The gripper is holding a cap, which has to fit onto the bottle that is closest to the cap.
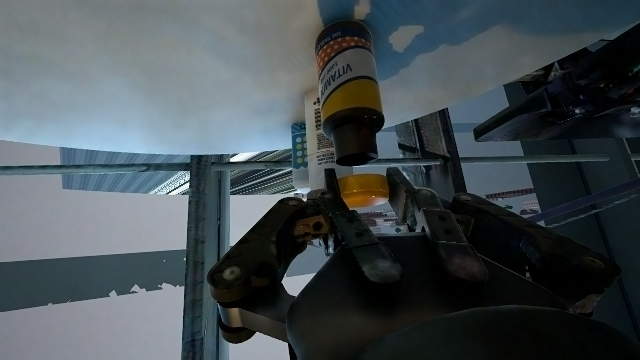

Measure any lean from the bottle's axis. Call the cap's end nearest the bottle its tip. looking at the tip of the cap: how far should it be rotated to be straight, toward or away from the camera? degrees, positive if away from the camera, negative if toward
-2°

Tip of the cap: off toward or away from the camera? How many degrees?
Away, 2°

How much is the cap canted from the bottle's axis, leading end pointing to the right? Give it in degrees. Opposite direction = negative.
0

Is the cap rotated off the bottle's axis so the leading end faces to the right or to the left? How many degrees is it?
0°

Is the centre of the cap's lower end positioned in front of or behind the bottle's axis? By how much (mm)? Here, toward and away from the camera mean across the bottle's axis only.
Hard to tell from this view: probably between 11 mm in front and 0 mm. I'd look again from closer, or from another side.
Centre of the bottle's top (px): (356, 160)
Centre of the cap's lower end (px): (358, 182)
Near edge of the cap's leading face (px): (357, 174)
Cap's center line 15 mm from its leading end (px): (360, 202)
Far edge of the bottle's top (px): (357, 166)
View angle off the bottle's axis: 73°

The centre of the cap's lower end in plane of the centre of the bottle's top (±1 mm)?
No
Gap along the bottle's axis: 17 mm
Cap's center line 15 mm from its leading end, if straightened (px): (360, 203)
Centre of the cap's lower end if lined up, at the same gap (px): (359, 182)
